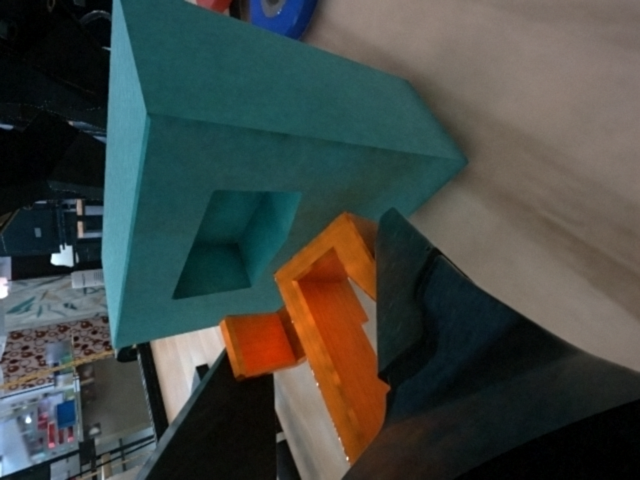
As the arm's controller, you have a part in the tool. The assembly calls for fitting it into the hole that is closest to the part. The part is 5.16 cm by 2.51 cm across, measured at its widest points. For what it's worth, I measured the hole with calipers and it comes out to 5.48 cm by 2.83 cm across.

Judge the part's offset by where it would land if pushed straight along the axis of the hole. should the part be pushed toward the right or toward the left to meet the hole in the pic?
toward the left
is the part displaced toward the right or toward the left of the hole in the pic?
toward the right
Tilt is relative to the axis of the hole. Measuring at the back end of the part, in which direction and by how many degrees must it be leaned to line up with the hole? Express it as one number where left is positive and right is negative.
+2°
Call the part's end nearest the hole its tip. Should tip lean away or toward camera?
toward
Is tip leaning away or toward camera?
away
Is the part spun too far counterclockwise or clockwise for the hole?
Clockwise
